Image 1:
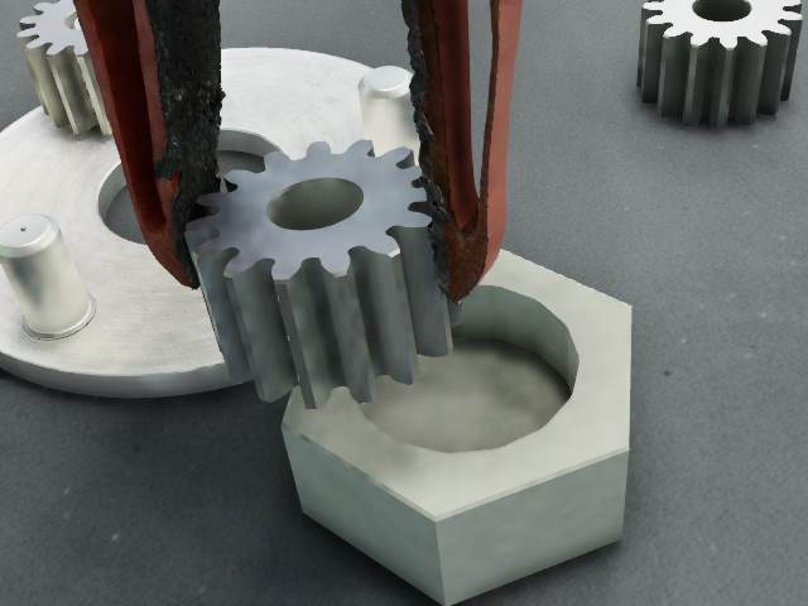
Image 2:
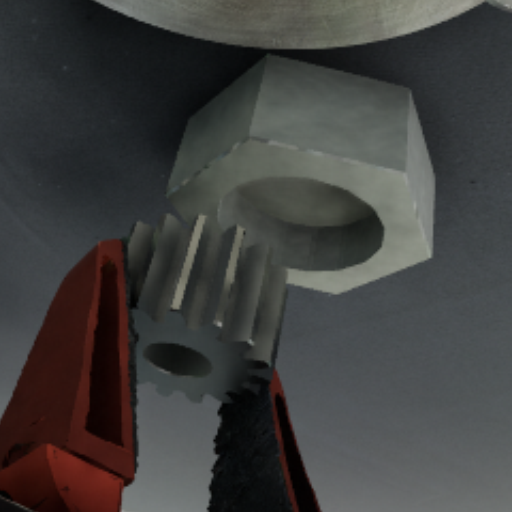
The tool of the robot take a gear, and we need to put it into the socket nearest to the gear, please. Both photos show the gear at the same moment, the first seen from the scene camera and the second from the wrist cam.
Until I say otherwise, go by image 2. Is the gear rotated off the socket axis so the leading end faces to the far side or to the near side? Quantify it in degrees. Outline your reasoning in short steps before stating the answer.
Leading end at (202, 270)
20 mm back along its center line: (183, 340)
If it were straight, that would be at (182, 345)
The difference has a component of 4.0 px to the near side
At about 1.59 px/mm, that's 4.0 / 1.59 = 2.5 mm
Its tail end leans asin(2.5 / 20) = 7° that way, so its leading end points to the far side
So: far side, 7°
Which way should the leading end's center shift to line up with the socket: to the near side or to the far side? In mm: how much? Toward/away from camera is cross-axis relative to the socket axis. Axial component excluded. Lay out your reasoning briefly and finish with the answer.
Image 2: leading end at (202, 270), socket at (300, 228)
Image 1: leading end at (341, 327), socket at (462, 361)
Let g be the gap along the axis, d the offset away from image 2's camera, and s the offset to the right in image 2
s ≈ -21.5 mm
In image 2 it looks 14.1 mm out along the axis: 0.84 g + 0.54 d + 0.04 s = 14.1
In image 1 it looks 7.5 mm out along the axis: 0.69 g - 0.67 d + 0.27 s = 7.5
Solving: g = 18.4 mm, d = -0.9 mm
So: far side, 0.9 mm
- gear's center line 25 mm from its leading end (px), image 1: (315, 204)
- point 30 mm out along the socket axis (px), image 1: (452, 240)
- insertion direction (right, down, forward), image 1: [0.09, 0.72, 0.68]
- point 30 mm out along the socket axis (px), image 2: (280, 335)
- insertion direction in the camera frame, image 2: [0.24, -0.78, 0.58]
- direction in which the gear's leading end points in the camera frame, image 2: [0.23, -0.70, 0.67]
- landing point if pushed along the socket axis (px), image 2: (218, 209)
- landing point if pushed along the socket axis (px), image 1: (354, 397)
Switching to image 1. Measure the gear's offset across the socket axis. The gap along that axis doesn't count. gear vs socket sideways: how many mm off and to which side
20.8 mm, left
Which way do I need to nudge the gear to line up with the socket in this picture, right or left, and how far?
Right, 20.8 mm
